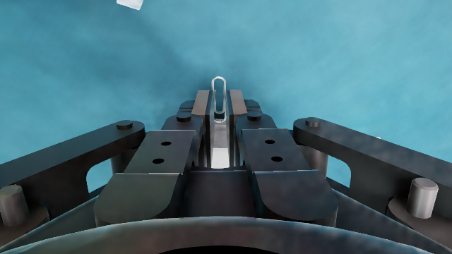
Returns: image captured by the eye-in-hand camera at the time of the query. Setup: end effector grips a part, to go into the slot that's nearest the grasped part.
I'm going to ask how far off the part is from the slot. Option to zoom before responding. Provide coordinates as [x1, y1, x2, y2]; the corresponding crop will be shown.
[170, 50, 270, 150]
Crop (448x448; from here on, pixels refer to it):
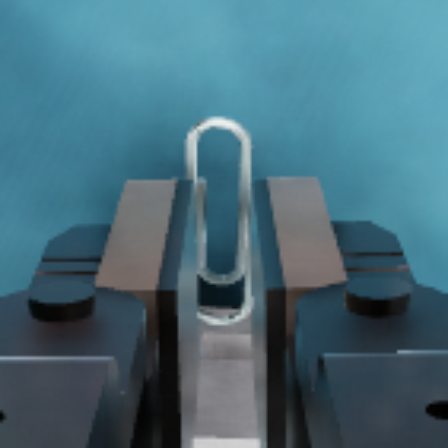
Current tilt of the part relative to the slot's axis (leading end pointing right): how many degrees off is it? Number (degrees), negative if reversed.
13.2
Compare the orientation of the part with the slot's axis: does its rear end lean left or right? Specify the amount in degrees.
13.2° left
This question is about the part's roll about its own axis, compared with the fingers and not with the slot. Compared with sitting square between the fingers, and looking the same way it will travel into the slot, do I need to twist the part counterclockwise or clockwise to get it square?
counterclockwise
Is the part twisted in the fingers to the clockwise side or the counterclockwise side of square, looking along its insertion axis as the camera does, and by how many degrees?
the clockwise side, 6.3 degrees
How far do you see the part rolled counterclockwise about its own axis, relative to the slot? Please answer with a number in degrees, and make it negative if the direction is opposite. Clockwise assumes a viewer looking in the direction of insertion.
-13.7
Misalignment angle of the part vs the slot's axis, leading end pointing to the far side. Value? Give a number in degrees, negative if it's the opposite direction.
-4.0
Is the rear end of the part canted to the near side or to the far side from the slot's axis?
far side
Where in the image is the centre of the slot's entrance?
[244, 346]
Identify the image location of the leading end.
[218, 323]
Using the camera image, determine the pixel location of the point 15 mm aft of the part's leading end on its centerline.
[221, 220]
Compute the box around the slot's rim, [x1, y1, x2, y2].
[201, 332, 286, 360]
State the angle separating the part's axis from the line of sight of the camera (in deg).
45.7
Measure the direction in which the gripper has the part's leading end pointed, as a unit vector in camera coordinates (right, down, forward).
[-0.04, 0.71, 0.71]
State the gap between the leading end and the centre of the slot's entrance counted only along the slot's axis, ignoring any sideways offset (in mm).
3
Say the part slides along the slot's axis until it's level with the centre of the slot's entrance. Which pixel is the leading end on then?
[212, 339]
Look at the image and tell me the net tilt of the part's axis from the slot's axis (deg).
13.8
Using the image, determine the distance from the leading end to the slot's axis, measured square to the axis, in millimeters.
4
